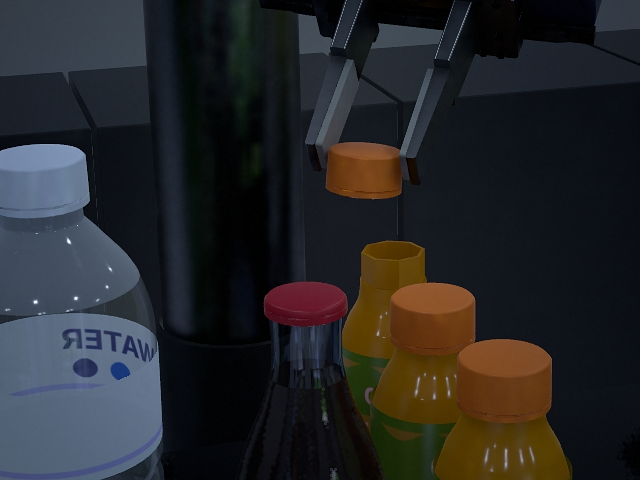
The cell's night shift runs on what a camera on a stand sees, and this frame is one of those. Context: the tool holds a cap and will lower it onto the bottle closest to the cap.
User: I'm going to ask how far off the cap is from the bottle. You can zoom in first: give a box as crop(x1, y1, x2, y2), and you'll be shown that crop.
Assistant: crop(290, 130, 480, 320)
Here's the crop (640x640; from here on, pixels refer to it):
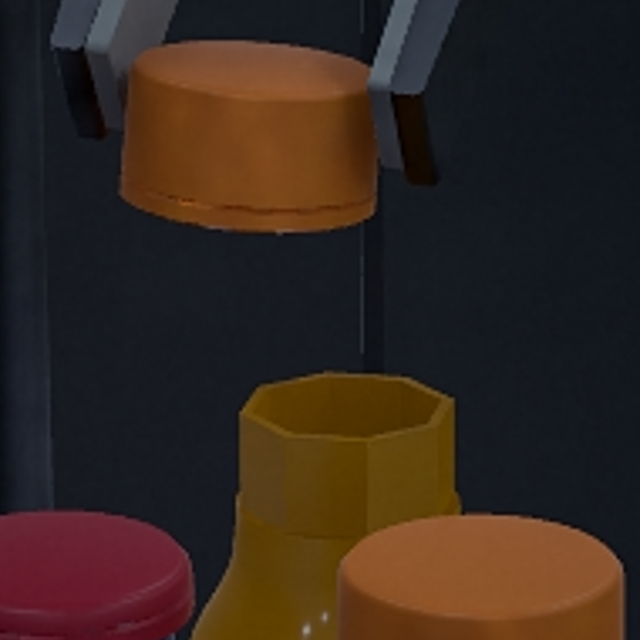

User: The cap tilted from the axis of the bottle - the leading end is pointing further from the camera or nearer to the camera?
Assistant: Nearer
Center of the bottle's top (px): [347, 406]
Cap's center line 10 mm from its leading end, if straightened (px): [246, 127]

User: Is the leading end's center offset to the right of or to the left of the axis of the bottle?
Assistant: Left

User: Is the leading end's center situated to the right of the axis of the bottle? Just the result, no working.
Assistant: No
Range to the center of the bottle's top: 59.3 cm
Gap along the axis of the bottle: 21.9 mm

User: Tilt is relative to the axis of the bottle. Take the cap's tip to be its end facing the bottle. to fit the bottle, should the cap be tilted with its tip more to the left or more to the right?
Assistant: right

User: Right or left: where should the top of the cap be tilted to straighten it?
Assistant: left
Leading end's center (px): [247, 203]
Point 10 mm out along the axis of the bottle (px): [346, 330]

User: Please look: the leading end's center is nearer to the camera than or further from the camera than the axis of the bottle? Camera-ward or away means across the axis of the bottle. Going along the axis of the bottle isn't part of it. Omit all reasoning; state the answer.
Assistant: Further
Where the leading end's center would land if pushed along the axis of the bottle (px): [249, 367]
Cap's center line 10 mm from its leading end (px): [252, 126]
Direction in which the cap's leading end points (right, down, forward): [-0.06, 0.96, 0.27]
